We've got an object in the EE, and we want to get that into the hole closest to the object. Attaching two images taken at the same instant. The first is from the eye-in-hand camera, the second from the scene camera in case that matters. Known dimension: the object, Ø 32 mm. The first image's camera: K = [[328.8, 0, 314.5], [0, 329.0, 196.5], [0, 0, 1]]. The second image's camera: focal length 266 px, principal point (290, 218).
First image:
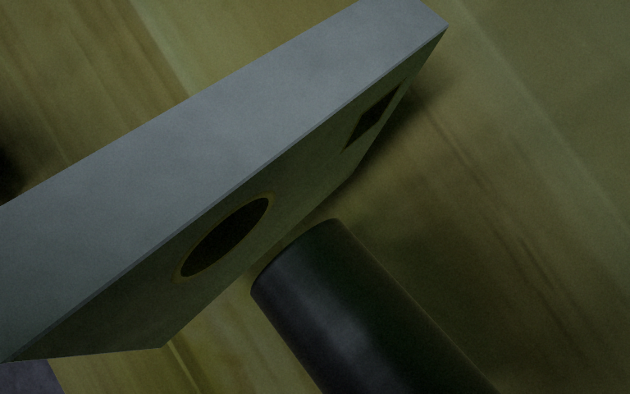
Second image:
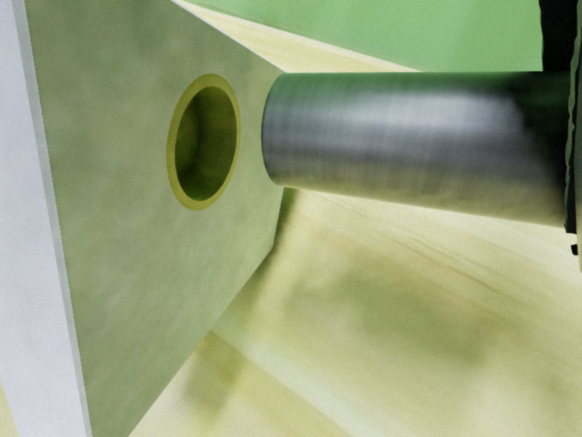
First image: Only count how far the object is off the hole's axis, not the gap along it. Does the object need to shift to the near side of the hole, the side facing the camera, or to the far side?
far
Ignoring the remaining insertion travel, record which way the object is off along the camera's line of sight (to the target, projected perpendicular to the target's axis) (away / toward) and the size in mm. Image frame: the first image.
Toward, 5.8 mm
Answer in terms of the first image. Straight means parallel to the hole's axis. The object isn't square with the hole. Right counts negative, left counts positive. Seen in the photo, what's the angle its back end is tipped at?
4.8°
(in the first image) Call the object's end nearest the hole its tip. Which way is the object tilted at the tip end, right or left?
Right
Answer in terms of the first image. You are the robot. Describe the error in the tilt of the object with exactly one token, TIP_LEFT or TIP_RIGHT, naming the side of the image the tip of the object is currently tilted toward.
TIP_RIGHT
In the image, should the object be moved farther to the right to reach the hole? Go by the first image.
No
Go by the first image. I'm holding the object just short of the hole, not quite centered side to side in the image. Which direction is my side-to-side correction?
Leftward.
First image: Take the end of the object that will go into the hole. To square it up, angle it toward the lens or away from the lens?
Toward the lens
